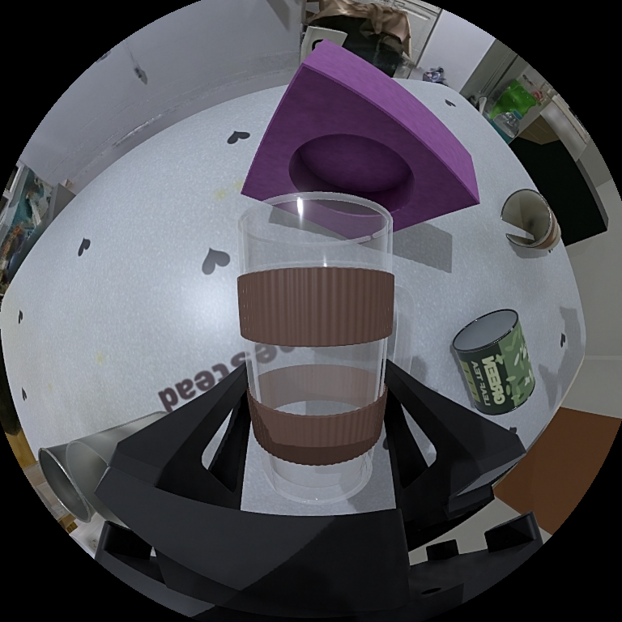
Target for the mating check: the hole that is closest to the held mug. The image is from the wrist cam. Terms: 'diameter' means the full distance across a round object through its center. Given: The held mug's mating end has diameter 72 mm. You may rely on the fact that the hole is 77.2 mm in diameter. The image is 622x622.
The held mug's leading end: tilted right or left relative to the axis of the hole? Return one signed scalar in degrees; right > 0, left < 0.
-14

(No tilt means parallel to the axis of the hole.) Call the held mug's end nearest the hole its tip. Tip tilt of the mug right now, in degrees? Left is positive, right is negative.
+14°

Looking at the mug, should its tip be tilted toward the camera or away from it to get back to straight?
away

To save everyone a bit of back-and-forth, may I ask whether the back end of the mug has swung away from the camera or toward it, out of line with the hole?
Away

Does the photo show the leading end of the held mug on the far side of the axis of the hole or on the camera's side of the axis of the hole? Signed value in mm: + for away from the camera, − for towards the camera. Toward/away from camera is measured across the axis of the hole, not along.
-15

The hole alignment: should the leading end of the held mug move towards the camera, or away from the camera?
Away

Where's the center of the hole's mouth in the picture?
(350, 183)

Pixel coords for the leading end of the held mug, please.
(314, 224)

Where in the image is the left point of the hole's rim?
(288, 170)

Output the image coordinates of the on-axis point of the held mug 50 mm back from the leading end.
(316, 331)

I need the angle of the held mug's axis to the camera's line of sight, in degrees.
71°

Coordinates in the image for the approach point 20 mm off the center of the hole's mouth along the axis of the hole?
(345, 208)

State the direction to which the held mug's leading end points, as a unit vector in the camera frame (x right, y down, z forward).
[-0.02, -1.00, -0.05]

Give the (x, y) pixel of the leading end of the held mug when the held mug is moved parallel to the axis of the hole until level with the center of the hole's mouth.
(331, 162)

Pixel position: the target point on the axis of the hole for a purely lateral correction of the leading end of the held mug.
(338, 243)
